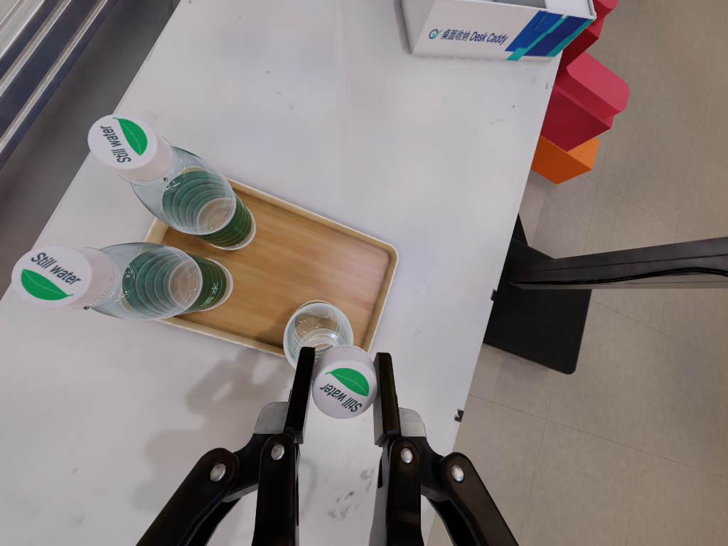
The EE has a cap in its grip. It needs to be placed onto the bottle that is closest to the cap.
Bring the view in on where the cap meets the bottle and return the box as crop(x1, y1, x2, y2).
crop(270, 310, 390, 430)
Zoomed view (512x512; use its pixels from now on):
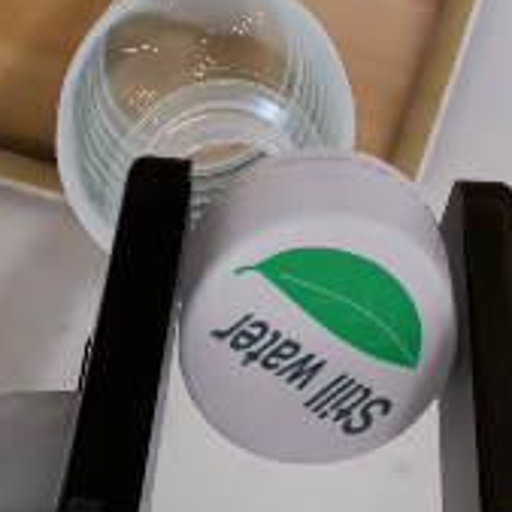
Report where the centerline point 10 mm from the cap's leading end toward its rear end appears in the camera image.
(318, 315)
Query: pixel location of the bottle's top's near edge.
(200, 135)
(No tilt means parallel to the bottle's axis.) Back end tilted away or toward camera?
away
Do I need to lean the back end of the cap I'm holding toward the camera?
Yes.
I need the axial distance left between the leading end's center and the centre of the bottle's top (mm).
18.8
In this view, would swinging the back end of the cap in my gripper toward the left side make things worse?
Yes
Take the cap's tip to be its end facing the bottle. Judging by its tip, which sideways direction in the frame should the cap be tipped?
Left
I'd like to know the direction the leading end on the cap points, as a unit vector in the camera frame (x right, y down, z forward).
[-0.11, -0.16, 0.98]
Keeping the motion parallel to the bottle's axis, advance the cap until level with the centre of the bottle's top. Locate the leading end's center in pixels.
(298, 222)
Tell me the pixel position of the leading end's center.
(316, 266)
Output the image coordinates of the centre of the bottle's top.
(225, 221)
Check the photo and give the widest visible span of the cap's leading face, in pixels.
260
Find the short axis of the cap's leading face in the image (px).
233
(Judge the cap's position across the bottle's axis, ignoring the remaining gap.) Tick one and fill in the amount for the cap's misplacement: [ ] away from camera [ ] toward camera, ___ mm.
Away from camera, 3.8 mm
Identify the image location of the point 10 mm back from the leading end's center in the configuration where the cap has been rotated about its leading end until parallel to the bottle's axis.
(328, 295)
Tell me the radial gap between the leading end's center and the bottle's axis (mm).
10.4
